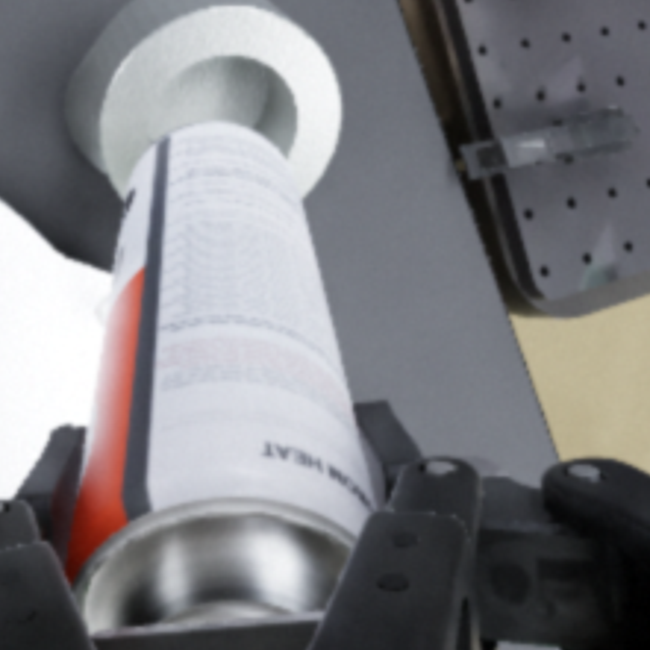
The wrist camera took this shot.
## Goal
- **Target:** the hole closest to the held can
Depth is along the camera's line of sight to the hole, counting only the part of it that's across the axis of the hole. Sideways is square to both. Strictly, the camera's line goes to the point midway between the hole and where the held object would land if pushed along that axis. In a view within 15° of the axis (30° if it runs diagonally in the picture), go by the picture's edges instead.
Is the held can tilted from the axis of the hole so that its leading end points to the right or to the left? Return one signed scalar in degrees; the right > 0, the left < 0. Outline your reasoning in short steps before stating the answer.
Leading end at (212, 196)
50 mm back along its center line: (215, 289)
If it were straight, that would be at (256, 285)
The difference has a component of 37.4 px to the left
At about 3.94 px/mm, that's 37.4 / 3.94 = 9.5 mm
Its tail end leans asin(9.5 / 50) = 11° that way, so its leading end points to the right
So: 11
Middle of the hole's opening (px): (224, 128)
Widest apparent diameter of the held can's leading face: 167 px
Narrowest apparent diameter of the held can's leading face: 148 px
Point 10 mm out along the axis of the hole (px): (231, 139)
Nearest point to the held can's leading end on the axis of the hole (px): (253, 174)
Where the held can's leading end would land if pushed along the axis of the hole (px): (188, 148)
